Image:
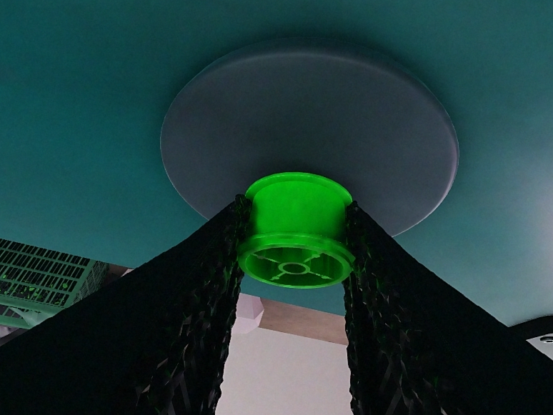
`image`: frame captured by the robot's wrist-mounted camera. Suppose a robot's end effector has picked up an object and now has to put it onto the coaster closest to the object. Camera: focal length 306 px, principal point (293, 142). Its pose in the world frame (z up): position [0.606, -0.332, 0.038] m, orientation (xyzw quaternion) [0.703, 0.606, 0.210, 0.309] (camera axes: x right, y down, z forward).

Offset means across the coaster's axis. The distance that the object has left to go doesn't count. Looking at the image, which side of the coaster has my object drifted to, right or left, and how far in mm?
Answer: Left, 1 mm

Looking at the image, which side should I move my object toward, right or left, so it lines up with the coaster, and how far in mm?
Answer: Right, 1 mm

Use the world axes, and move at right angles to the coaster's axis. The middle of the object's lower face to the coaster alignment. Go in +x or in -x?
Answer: +x

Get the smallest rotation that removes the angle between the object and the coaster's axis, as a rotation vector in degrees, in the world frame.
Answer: [0, -3, 0]

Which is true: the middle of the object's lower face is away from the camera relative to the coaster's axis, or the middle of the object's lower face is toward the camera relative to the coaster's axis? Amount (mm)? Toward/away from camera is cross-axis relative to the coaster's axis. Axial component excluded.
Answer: 5 mm toward

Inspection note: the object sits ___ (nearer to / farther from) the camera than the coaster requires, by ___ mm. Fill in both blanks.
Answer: Nearer to, 5 mm

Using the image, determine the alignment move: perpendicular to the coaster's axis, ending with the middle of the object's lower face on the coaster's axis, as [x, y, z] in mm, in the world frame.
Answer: [4.7, 0.3, 0.0]

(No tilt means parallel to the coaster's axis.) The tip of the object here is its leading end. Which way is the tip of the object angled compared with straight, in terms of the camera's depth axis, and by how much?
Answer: Toward the camera, 3°

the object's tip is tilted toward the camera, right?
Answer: yes

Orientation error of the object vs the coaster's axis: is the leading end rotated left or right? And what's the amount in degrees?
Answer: 1 degree left

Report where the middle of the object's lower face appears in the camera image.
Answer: (298, 200)

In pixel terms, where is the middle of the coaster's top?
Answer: (303, 187)

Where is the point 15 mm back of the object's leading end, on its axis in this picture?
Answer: (295, 245)

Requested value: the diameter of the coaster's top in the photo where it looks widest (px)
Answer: 231

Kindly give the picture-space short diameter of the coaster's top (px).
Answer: 147

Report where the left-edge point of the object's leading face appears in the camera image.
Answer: (246, 197)

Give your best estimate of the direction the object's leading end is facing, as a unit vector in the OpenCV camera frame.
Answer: [0.07, -0.73, 0.68]

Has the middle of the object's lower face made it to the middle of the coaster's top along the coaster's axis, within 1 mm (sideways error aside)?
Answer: no

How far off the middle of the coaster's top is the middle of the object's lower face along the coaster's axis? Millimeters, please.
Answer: 9 mm

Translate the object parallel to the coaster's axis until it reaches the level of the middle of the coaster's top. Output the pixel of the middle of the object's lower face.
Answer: (300, 179)
